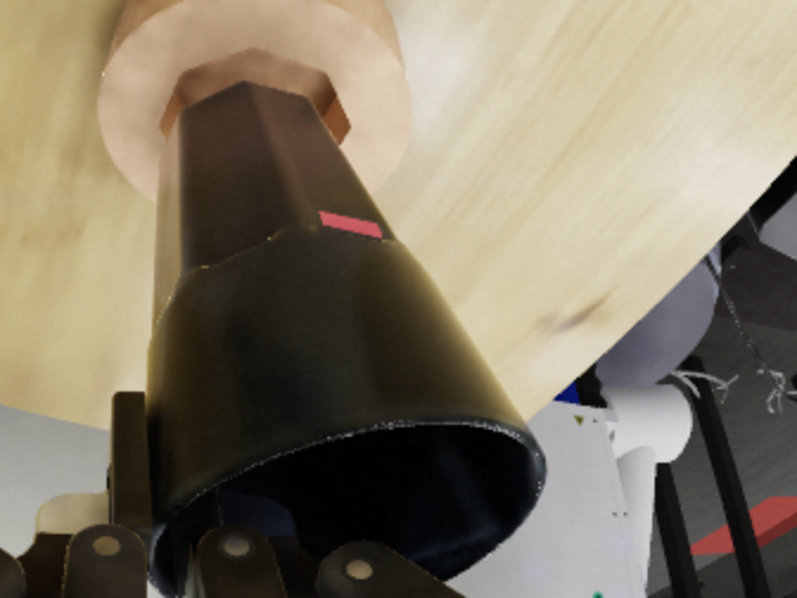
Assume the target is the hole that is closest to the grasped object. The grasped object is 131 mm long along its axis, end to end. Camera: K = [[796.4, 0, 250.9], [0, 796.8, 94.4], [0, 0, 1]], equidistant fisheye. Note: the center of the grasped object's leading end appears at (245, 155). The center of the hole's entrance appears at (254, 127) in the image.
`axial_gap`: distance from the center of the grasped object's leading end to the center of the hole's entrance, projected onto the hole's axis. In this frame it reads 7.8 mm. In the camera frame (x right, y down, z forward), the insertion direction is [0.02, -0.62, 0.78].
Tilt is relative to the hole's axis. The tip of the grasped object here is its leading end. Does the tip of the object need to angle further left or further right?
Further right
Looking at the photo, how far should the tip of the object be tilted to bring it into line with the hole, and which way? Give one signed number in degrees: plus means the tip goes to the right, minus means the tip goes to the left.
10°
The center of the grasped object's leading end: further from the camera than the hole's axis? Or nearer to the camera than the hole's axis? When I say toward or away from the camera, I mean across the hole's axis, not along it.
Further
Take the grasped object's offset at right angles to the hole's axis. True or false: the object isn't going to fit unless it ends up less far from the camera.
True
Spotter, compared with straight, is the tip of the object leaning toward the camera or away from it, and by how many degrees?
Away from the camera, 9°
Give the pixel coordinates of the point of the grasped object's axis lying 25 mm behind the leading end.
(259, 204)
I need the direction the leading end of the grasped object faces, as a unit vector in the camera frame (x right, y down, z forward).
[-0.16, -0.49, 0.86]
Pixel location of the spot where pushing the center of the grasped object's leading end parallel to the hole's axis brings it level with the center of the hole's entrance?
(246, 138)
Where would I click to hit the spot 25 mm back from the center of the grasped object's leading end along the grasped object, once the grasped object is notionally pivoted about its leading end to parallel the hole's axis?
(242, 214)
